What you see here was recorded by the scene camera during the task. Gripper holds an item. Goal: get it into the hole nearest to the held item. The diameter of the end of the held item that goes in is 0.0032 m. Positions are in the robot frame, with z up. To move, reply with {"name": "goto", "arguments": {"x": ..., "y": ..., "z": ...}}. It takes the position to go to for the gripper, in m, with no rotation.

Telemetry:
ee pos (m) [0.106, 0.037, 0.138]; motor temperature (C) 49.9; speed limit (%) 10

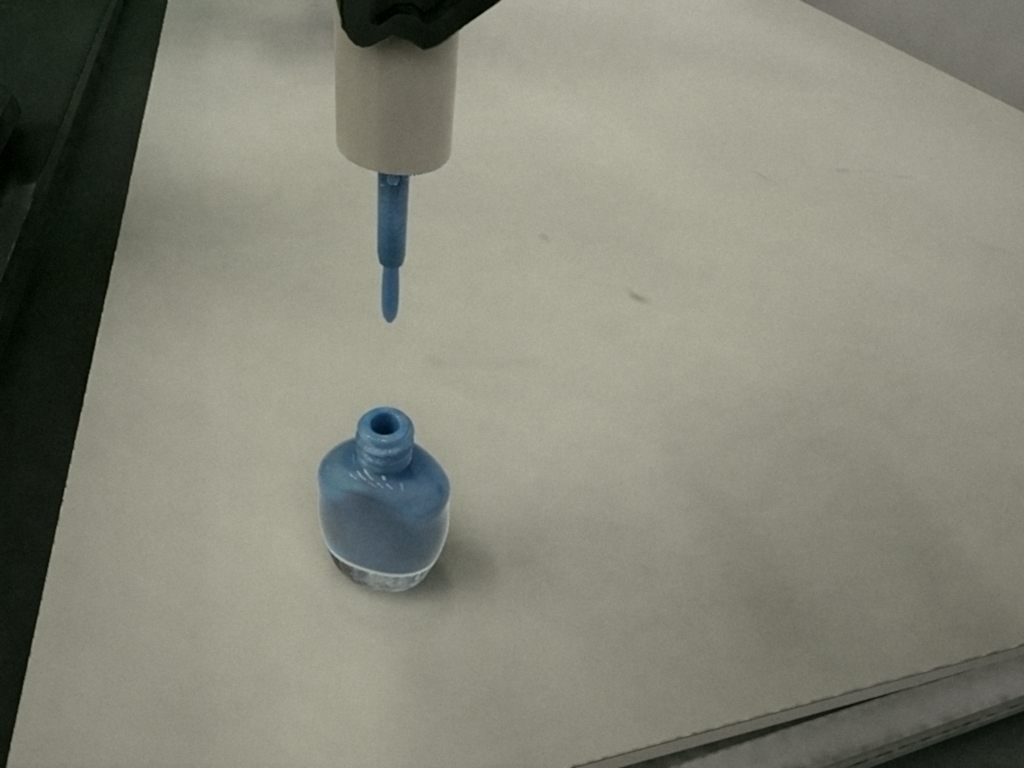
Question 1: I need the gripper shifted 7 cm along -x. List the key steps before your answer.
Now at [0.106, 0.037, 0.138]
Move by [-0.070, 0.000, 0.000]
x: 0.106 - 0.070 = 0.036
y: 0.037 + 0.000 = 0.037
z: 0.138 + 0.000 = 0.138
=> {"name": "goto", "arguments": {"x": 0.036, "y": 0.037, "z": 0.138}}

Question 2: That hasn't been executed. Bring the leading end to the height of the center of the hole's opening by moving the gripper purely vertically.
{"name": "goto", "arguments": {"x": 0.106, "y": 0.037, "z": 0.108}}
